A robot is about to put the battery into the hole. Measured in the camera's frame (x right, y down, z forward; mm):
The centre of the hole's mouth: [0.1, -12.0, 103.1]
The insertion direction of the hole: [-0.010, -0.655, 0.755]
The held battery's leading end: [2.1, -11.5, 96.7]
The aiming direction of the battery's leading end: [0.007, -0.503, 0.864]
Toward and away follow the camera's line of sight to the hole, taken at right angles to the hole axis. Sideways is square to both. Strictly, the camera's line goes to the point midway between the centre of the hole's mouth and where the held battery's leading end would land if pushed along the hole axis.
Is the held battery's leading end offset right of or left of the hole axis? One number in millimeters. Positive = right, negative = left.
2.1

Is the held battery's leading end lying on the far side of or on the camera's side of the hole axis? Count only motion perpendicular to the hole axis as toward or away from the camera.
Camera's side

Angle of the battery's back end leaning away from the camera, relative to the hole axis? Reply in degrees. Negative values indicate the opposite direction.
-11

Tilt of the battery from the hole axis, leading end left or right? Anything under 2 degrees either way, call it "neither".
neither
